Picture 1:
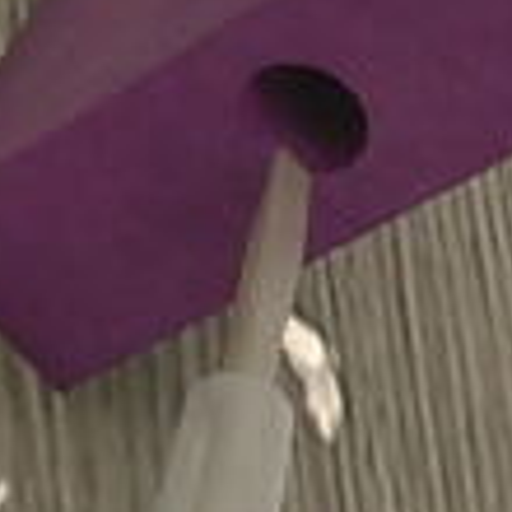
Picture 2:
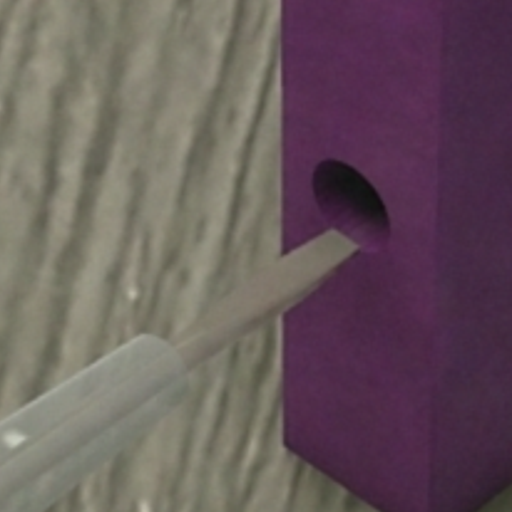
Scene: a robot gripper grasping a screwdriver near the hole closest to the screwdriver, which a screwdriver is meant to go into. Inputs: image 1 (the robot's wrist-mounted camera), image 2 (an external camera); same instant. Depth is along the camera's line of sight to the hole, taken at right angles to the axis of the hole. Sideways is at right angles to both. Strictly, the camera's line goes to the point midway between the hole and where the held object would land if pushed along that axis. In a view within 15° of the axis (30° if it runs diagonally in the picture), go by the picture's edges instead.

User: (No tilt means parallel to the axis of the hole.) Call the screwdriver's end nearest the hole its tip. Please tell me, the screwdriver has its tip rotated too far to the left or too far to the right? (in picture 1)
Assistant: Too far to the left.
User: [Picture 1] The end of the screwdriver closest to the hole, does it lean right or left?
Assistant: It leans left.
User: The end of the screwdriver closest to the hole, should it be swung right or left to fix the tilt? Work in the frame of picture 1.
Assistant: It should be swung right.
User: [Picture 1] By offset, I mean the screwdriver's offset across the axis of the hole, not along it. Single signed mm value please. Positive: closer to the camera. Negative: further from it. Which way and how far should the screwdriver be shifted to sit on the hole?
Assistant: 1.8
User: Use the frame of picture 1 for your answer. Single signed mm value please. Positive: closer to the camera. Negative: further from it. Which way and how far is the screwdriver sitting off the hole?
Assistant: -1.8
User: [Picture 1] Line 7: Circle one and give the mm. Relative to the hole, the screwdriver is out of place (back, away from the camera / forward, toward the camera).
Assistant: Back, away from the camera, 1.8 mm
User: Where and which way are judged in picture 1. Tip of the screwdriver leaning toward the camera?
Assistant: No
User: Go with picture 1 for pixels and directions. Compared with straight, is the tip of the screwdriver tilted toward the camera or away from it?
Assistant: The tip is tilted 5° away from the camera.
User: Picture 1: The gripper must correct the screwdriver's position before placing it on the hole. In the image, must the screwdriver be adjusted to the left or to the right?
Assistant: To the left
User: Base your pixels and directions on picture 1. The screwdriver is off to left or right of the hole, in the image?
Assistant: Right
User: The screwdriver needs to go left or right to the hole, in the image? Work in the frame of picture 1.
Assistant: Left
